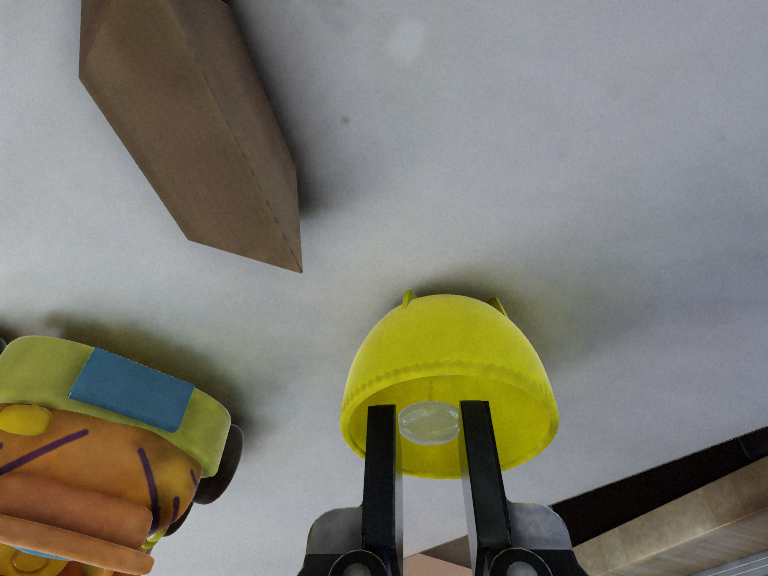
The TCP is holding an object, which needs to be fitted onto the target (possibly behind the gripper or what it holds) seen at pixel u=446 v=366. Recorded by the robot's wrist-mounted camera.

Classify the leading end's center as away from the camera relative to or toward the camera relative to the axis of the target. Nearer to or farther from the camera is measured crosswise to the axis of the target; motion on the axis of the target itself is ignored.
toward
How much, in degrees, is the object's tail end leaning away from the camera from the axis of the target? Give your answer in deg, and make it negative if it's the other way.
6.0
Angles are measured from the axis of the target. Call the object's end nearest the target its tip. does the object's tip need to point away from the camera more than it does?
yes
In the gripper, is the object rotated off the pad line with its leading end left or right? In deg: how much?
right, 0.4°
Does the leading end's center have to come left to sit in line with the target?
no
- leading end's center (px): [430, 413]
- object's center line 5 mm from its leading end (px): [431, 431]
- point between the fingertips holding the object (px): [430, 424]
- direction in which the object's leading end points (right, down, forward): [0.02, -0.78, 0.63]
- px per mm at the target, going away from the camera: 1.9
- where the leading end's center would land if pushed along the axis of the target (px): [428, 358]
